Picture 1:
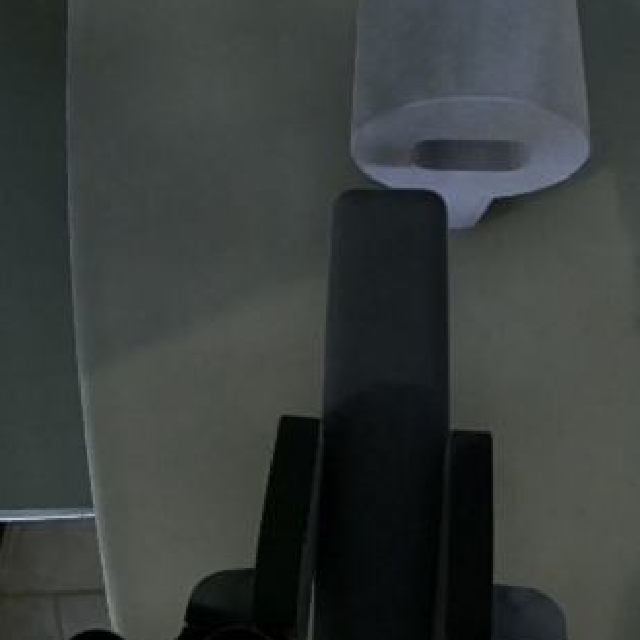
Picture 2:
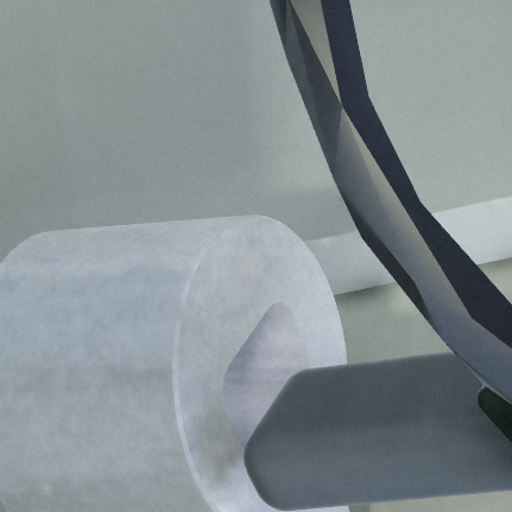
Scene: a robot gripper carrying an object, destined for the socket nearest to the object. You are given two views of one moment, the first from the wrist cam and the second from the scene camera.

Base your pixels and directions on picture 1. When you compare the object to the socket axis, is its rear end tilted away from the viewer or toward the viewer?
toward

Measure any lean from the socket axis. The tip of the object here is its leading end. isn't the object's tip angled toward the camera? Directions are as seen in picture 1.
no

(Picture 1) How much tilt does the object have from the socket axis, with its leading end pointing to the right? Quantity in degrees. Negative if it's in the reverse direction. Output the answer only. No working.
-1
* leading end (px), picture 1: [389, 194]
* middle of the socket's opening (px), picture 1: [471, 156]
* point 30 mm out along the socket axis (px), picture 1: [471, 293]
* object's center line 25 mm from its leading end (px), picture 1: [387, 309]
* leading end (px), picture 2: [272, 442]
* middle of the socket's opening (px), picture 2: [266, 377]
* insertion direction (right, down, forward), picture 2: [-0.85, 0.06, 0.53]
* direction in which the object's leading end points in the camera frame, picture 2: [-0.83, 0.13, 0.55]
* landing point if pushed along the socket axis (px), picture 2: [221, 443]
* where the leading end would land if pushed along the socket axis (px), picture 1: [391, 154]

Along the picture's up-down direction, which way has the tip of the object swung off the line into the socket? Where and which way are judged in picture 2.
Downward

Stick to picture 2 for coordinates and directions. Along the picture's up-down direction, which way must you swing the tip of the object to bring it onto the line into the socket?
Upward

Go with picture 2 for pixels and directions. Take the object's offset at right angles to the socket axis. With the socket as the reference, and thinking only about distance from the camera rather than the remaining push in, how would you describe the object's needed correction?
Further from the camera

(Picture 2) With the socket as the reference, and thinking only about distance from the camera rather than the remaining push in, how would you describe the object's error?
Closer to the camera than the target
